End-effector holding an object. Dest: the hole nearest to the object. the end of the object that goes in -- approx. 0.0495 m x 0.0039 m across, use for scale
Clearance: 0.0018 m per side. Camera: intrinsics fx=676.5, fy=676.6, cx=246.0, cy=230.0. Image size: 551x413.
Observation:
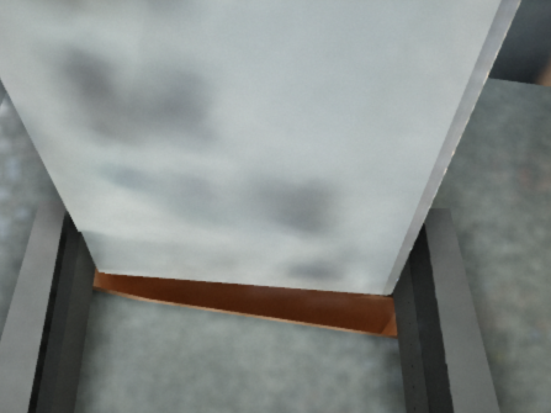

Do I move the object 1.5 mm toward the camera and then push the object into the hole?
Not yet. Swing the object's rear end 3° right, pivoting on its leading end. Roll it 3° clockwise, as seen from its rear end. Then make that move, and guide it straight in.
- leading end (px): [245, 277]
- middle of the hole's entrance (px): [246, 294]
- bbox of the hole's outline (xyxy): [94, 251, 401, 335]
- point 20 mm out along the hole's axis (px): [250, 242]
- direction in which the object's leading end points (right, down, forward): [0.02, 0.47, 0.88]
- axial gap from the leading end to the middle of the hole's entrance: 3.5 mm
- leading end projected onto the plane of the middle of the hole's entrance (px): [244, 285]
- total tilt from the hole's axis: 3°
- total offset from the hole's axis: 1.6 mm
